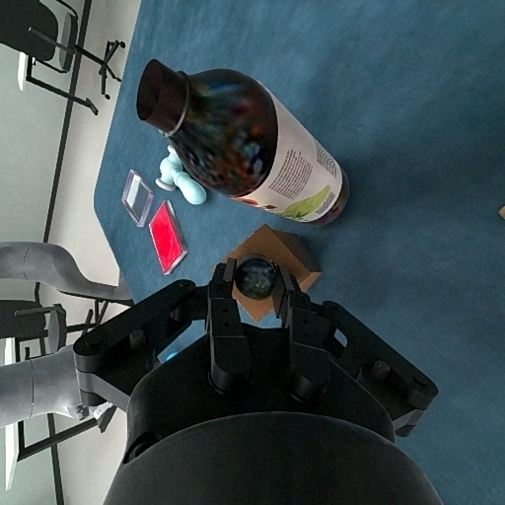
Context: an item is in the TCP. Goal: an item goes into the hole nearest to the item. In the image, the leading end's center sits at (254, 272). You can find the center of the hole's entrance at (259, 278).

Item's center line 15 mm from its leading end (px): (255, 278)
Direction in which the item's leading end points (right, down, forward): [-0.03, -0.19, 0.98]
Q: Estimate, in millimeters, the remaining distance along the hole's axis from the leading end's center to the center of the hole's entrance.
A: Unclear from nearly end-on: about 0 to 11 mm. A look from the side would help.
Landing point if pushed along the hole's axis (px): (254, 272)
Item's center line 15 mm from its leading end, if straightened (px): (254, 272)
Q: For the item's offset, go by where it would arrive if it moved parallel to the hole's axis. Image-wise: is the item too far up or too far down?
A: Too far up
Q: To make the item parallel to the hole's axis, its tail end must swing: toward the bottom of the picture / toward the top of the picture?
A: Up
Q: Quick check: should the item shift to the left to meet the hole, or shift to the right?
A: It should shift to the right.
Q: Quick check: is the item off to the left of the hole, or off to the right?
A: It's off to the left.
